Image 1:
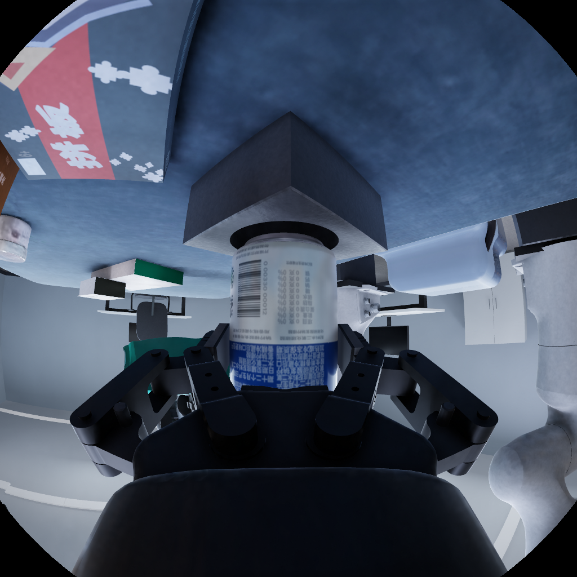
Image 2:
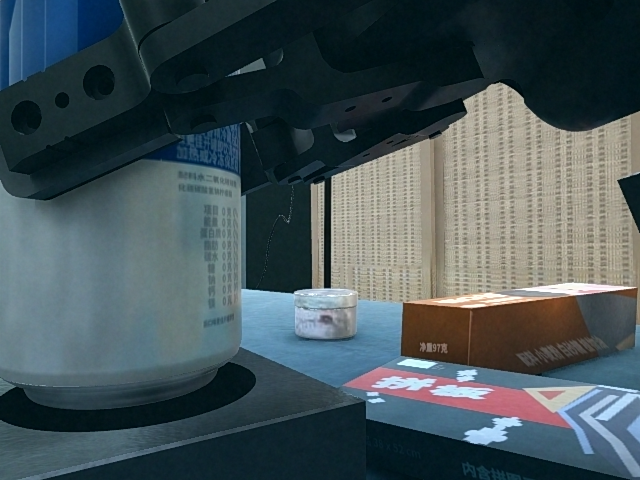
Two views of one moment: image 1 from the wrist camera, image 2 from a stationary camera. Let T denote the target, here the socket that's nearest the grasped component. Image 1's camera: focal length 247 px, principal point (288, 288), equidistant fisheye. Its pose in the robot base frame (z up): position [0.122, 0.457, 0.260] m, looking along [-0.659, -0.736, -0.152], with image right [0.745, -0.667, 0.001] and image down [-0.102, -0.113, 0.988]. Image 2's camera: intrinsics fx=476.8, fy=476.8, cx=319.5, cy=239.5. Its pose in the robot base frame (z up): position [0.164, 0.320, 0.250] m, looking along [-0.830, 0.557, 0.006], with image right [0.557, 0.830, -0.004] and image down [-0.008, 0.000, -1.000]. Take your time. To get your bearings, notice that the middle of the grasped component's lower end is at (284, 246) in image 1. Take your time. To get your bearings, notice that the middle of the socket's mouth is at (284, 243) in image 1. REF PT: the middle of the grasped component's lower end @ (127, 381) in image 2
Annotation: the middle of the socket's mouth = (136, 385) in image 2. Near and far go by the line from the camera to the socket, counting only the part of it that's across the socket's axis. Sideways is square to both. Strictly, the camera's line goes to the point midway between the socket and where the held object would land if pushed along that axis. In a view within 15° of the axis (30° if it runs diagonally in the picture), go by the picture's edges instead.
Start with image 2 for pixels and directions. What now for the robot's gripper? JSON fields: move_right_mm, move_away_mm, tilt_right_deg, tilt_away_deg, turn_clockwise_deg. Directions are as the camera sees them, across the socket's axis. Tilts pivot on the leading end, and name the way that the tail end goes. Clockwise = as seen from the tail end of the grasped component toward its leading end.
{"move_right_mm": 2.3, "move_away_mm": -1.4, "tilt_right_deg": 0, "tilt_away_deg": 0, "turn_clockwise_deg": 0}
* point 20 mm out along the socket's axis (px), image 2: (136, 314)
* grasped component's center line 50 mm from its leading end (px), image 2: (126, 204)
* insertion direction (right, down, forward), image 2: [0.00, 1.00, -0.01]
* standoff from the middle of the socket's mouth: 1.0 mm
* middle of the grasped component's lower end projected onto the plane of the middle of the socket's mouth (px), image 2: (127, 384)
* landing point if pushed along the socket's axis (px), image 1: (284, 244)
